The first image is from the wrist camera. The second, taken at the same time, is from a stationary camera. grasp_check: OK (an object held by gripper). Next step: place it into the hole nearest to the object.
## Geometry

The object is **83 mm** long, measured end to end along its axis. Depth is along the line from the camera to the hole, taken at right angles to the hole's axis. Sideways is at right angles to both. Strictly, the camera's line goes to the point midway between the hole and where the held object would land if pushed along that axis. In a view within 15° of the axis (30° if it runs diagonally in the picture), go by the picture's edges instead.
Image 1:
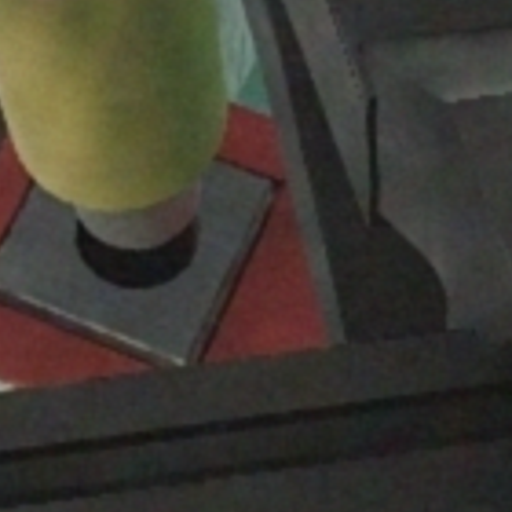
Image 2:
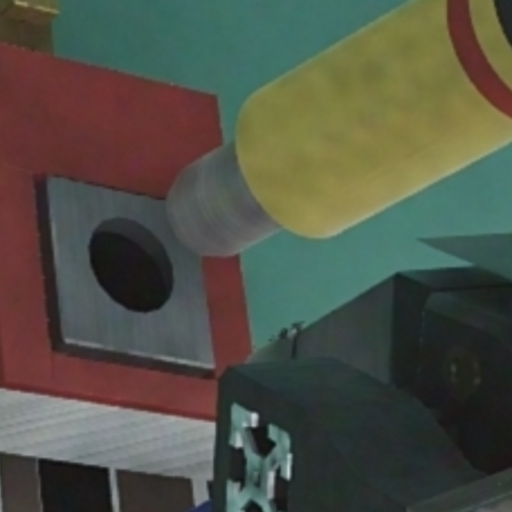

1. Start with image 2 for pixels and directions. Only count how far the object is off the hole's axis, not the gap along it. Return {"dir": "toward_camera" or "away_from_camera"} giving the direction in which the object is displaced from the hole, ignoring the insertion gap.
{"dir": "away_from_camera"}

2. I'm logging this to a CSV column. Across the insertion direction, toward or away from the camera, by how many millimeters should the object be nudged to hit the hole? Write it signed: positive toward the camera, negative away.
2.8

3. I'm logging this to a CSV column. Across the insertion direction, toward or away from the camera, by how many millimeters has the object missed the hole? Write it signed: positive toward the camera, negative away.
-2.8

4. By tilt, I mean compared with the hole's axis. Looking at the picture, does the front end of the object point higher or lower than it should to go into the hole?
higher

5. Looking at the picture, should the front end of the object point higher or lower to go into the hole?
lower
